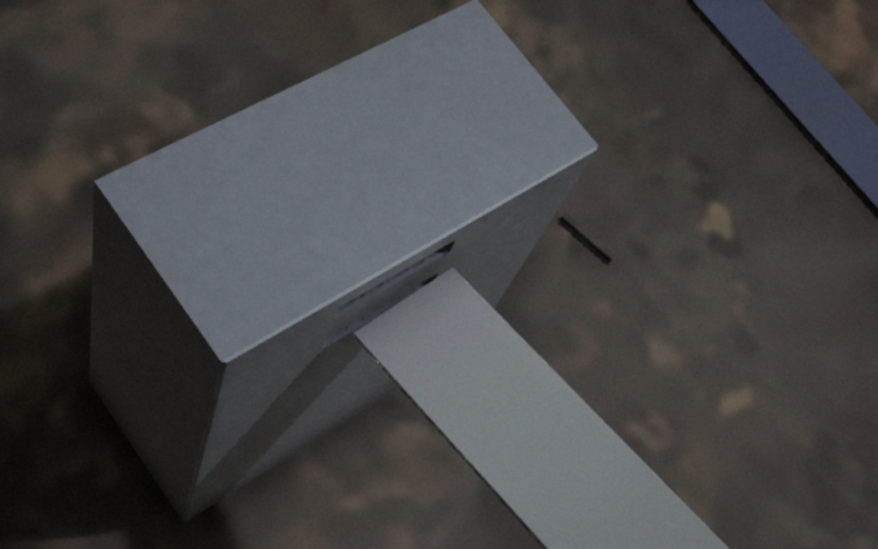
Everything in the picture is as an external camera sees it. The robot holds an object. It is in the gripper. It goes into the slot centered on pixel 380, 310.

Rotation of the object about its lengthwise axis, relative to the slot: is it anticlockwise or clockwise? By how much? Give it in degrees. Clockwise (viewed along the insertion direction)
Anticlockwise, 8.5°
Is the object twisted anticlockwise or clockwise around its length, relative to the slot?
Anticlockwise
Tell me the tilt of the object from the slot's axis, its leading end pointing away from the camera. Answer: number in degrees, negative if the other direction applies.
+14.7
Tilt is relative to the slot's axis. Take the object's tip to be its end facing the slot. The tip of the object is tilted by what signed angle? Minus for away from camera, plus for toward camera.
-14.7°
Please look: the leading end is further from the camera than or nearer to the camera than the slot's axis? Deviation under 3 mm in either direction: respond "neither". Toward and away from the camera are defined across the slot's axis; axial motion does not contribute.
Nearer
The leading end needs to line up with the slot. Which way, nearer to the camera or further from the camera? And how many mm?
Further, 4.9 mm
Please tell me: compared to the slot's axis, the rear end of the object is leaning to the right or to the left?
Right
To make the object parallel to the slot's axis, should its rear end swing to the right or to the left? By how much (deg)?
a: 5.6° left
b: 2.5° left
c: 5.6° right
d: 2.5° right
a
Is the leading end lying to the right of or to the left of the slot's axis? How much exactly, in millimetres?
Right, 4.0 mm
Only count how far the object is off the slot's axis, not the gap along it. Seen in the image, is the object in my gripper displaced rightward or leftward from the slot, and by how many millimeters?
Rightward, 4.0 mm
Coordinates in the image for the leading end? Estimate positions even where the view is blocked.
(403, 301)
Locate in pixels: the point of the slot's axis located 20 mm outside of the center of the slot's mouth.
(450, 403)
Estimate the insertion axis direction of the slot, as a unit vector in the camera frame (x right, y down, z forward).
[-0.59, -0.77, 0.24]
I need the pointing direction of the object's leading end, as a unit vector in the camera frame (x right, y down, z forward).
[-0.62, -0.63, 0.47]
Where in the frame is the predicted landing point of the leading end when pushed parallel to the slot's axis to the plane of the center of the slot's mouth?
(395, 290)
